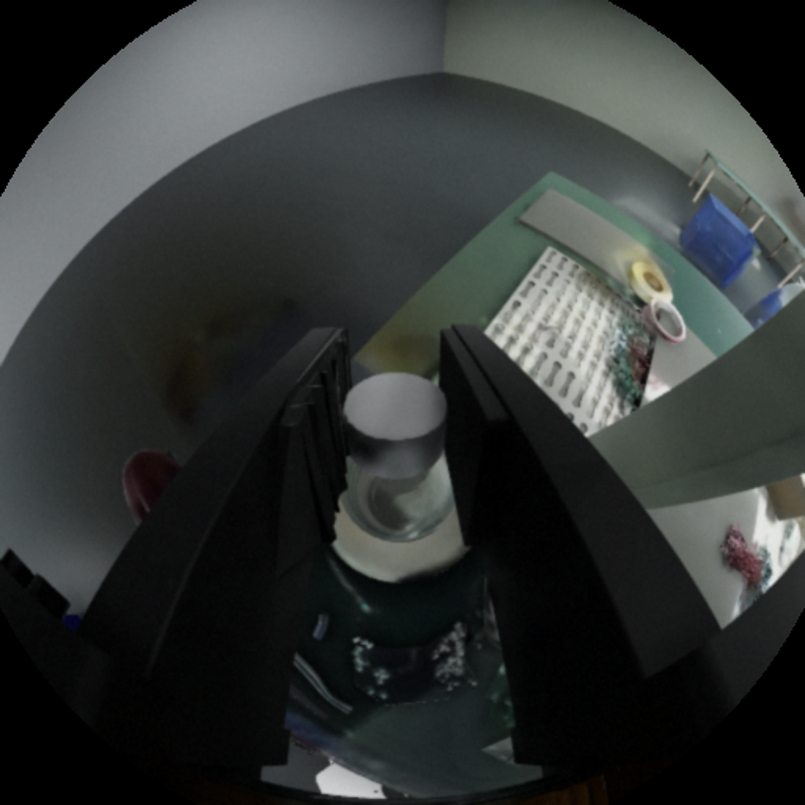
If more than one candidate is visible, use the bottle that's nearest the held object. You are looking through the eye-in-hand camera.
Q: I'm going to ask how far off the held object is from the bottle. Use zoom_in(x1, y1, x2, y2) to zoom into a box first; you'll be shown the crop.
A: zoom_in(310, 380, 480, 550)
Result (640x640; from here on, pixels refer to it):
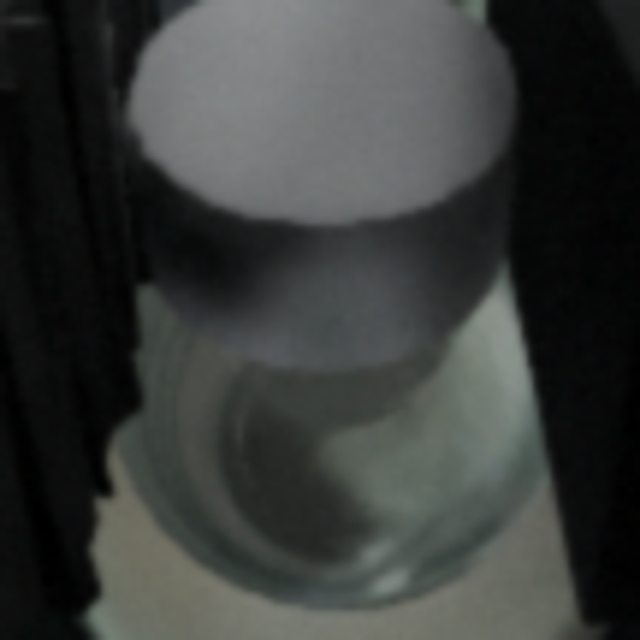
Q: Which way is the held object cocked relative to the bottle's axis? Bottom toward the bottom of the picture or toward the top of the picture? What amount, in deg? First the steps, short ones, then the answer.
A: Bottom at [325, 233]
10 mm back along its center line: [323, 125]
If it were straight, that would be at [322, 194]
The difference has a component of 74.1 px toward the top of the picture
At about 15.4 px/mm, that's 74.1 / 15.4 = 4.8 mm
Its back end leans asin(4.8 / 10) = 29° that way, so its bottom points toward the bottom of the picture
So: 29° down
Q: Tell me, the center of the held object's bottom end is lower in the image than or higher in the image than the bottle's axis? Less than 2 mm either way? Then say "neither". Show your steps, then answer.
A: Bottom at [325, 233], bottle at [336, 277]
Gap along the axis ≈ 13.7 mm
Pushed straight on, it lands at [328, 274]
Its miss has a component of 2.8 px toward the top of the picture
Scale that way ≈ 12.18 px/mm
Offset = 2.8 / 12.18 = 0.2 mm
So: neither
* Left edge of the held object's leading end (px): [145, 232]
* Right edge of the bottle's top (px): [475, 276]
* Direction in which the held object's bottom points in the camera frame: [0.00, 0.77, 0.64]
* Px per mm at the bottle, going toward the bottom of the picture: 12.2
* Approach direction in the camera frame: [0.00, 0.36, 0.93]
